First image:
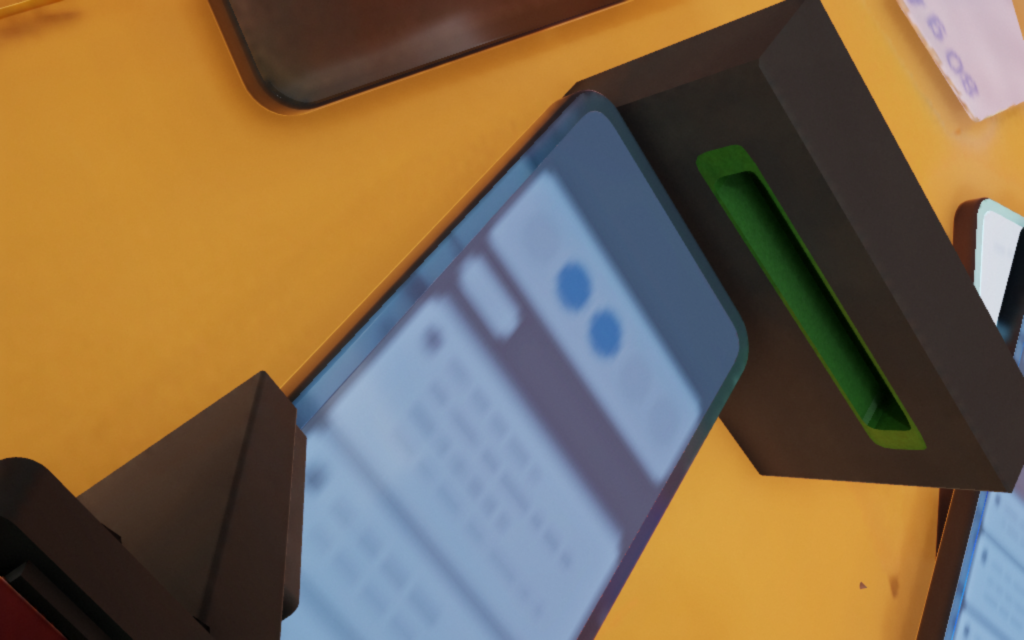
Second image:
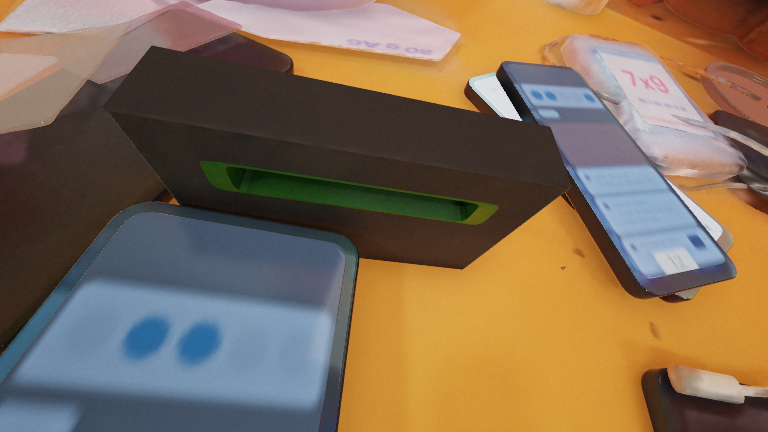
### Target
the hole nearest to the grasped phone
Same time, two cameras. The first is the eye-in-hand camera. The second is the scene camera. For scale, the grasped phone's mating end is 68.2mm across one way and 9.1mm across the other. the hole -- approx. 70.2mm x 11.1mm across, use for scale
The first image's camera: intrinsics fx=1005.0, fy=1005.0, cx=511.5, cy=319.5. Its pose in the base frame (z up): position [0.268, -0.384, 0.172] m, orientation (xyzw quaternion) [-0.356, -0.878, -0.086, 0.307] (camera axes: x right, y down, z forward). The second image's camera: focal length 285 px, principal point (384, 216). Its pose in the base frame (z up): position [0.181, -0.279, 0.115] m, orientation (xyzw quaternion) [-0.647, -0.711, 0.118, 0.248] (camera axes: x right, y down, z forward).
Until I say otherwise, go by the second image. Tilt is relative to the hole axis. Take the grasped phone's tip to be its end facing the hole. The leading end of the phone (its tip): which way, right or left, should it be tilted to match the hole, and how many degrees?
Left, 4°
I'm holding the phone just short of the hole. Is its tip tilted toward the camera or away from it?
Away from the camera.
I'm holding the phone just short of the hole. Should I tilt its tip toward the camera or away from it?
Toward the camera.
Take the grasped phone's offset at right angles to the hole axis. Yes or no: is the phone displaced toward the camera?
No
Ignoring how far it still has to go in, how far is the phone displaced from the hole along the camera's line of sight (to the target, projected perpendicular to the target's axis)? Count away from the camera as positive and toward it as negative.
+20.9 mm
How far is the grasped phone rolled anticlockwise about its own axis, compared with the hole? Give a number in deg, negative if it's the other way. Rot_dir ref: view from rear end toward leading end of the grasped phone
-1
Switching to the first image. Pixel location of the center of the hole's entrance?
(816, 310)
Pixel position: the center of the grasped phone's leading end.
(667, 220)
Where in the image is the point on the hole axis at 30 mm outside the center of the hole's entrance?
(750, 418)
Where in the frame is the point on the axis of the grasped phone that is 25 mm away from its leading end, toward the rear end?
(612, 296)
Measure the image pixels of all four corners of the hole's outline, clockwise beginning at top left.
(708, 179), (754, 169), (914, 430), (868, 429)
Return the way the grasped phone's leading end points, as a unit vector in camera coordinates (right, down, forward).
[0.50, -0.63, 0.59]
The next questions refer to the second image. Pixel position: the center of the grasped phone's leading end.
(254, 223)
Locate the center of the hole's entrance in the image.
(358, 197)
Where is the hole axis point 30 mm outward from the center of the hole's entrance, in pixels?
(348, 303)
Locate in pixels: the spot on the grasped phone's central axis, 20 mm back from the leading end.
(229, 283)
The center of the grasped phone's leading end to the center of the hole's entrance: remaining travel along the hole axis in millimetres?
4.4 mm
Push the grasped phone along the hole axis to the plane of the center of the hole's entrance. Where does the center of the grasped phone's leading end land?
(257, 211)
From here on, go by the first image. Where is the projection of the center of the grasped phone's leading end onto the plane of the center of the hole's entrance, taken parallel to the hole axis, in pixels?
(678, 206)
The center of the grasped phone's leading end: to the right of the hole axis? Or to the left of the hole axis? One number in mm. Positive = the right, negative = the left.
-34.7
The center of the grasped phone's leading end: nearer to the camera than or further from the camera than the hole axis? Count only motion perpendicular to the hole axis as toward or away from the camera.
Nearer
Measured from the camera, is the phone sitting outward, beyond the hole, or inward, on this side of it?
Inward
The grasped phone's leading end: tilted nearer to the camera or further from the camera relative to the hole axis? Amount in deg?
7° further
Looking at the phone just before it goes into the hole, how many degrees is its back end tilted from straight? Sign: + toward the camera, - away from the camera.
+7°
